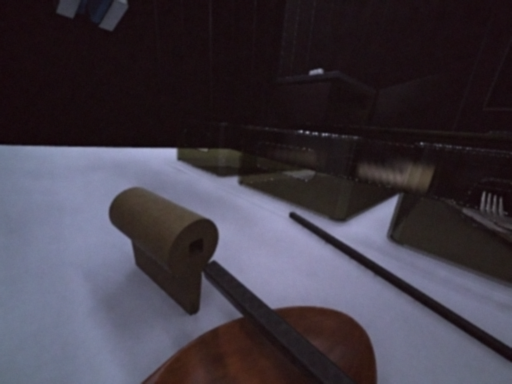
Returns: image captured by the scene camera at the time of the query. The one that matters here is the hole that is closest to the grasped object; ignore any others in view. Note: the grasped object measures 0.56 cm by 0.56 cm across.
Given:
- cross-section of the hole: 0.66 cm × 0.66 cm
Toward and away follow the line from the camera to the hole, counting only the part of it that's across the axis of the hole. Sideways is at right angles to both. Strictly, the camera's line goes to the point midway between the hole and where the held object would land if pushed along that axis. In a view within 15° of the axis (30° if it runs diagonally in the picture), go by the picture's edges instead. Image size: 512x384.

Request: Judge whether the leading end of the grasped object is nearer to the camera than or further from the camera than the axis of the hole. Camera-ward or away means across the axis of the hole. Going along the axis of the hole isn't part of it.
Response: further
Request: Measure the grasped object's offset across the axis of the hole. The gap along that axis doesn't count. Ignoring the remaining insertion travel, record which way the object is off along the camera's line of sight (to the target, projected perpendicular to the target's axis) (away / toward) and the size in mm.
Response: Away, 4 mm
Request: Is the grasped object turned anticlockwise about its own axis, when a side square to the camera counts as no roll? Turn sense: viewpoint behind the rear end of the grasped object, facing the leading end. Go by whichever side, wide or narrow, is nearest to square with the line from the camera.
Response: no
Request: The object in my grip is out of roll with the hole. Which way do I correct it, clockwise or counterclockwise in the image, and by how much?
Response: Clockwise, by 14.8°.
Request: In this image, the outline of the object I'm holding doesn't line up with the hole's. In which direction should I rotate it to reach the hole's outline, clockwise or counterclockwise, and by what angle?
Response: Clockwise, 14.8°.
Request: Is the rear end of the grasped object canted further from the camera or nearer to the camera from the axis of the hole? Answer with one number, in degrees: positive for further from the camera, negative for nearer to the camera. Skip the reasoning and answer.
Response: -3.2
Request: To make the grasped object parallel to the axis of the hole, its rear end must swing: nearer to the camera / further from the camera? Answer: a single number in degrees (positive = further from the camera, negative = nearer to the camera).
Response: 3.2
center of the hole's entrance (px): [196, 248]
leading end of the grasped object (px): [208, 267]
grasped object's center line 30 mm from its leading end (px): [272, 327]
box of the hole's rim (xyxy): [188, 236, 203, 259]
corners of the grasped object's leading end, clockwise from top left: [200, 266], [213, 257], [216, 268], [203, 277]
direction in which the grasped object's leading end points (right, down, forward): [-0.71, -0.30, 0.63]
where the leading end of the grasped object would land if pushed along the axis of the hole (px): [196, 259]
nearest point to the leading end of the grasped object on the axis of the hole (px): [208, 255]
